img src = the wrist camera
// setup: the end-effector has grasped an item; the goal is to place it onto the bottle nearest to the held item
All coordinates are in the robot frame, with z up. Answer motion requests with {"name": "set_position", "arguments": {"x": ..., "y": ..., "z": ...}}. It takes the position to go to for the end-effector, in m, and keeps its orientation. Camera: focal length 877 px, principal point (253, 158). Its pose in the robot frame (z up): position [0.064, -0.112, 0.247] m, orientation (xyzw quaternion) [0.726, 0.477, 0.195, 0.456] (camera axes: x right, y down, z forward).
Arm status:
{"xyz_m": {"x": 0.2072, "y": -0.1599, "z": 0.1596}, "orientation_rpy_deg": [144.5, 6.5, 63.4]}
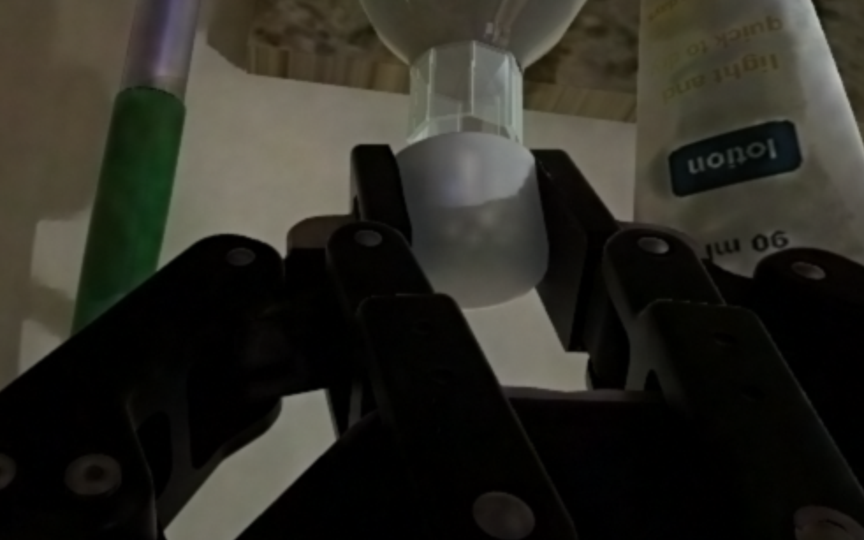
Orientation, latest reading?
[144.5, 6.5, 63.4]
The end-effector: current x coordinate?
0.2072
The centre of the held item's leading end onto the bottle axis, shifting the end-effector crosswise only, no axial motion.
{"name": "set_position", "arguments": {"x": 0.2171, "y": -0.1623, "z": 0.1596}}
